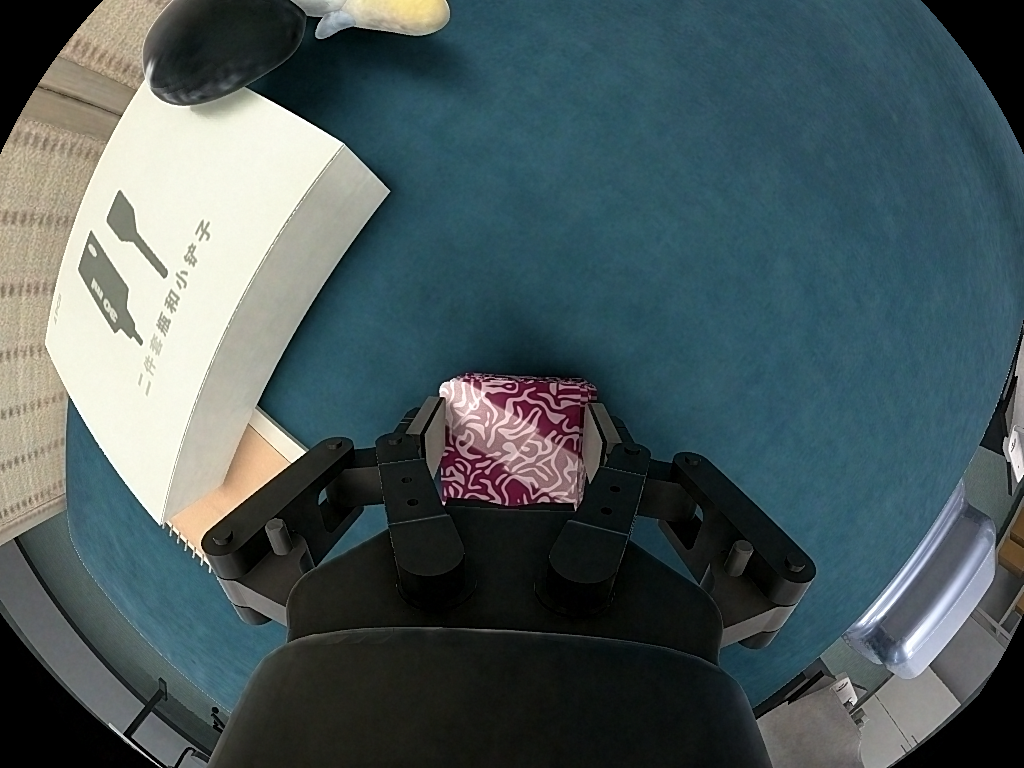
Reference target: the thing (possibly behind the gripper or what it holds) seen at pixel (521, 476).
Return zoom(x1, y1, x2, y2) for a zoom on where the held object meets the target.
zoom(420, 320, 770, 670)
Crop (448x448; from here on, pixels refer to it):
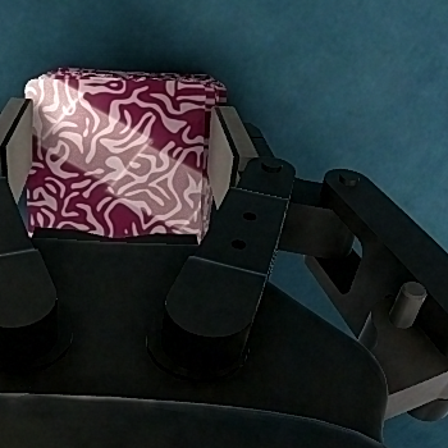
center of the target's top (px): [130, 200]
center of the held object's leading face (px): [121, 206]
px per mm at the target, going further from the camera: 2.6
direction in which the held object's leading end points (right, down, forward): [0.02, -0.09, 1.00]
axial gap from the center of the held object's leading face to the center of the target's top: 6.3 mm
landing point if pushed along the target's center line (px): [122, 198]
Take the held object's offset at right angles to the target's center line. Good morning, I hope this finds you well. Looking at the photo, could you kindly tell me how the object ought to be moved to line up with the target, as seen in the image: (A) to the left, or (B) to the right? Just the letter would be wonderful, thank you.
B
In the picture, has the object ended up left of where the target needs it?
Yes
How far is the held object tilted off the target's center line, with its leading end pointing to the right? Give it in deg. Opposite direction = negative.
-1
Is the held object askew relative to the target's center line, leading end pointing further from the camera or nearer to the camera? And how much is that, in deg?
further, 7°
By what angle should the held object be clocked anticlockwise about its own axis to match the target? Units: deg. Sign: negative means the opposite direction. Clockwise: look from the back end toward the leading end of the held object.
-1
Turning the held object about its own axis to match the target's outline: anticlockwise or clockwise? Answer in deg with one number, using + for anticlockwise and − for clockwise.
-1
